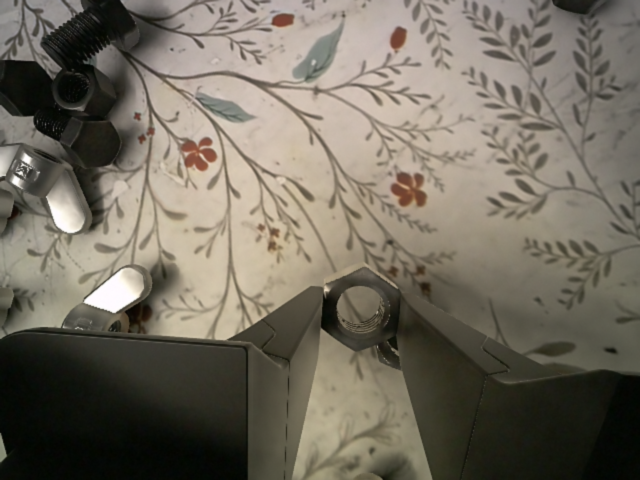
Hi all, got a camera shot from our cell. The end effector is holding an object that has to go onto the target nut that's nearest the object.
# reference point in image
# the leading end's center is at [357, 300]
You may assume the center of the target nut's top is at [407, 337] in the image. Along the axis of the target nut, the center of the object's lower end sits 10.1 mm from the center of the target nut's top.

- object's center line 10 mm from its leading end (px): [360, 309]

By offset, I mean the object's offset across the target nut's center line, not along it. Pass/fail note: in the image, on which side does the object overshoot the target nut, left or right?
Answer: Left

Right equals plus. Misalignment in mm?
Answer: -17.0 mm
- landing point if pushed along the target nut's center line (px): [358, 297]

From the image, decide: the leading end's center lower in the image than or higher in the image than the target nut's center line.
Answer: higher

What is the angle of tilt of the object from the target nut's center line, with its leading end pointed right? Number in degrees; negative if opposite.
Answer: -6

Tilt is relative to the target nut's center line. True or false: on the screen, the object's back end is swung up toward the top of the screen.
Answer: False

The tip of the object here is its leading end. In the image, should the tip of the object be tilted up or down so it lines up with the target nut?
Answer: down
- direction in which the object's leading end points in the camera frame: [0.02, -0.10, 0.99]
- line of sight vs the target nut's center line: 11 degrees
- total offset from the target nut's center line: 21.7 mm
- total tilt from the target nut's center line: 13 degrees
